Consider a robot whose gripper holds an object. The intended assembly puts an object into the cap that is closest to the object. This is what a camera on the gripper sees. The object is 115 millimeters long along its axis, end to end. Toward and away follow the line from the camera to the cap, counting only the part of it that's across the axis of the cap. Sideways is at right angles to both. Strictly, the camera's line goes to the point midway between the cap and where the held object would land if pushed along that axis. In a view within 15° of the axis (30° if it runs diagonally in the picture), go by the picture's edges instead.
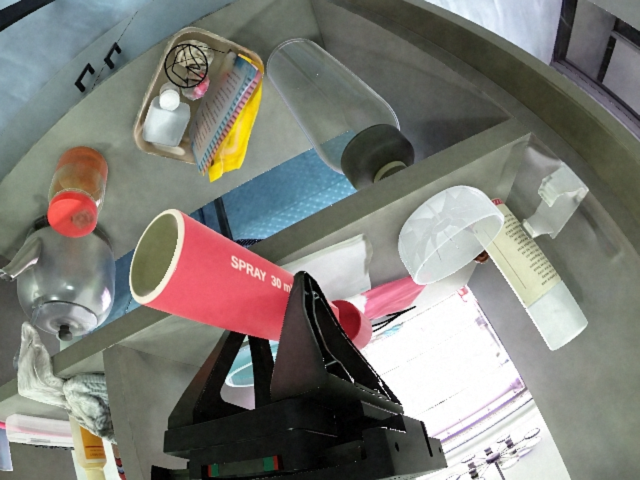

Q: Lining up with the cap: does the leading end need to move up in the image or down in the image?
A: Up
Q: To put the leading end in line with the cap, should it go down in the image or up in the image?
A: Up
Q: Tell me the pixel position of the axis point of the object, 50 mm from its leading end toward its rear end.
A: (267, 301)
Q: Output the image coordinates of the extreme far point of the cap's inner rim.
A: (319, 313)
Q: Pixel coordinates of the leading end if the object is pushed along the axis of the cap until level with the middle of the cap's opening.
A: (335, 329)
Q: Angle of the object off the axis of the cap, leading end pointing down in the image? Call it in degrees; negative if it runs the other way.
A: -5
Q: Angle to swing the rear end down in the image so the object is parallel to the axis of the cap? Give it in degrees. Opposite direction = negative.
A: -5
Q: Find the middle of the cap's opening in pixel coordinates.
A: (337, 323)
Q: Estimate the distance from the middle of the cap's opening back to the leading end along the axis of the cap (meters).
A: 0.0284 m
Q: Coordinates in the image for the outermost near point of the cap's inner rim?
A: (356, 333)
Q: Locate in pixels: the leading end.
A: (319, 320)
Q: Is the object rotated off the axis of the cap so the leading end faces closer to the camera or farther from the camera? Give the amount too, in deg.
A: Closer, 6 deg
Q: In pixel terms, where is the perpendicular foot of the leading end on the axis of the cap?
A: (322, 314)
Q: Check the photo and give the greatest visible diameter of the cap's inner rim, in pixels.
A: 46 px
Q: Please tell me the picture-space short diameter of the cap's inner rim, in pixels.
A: 42 px
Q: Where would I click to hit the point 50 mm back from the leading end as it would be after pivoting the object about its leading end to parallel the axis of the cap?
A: (279, 298)
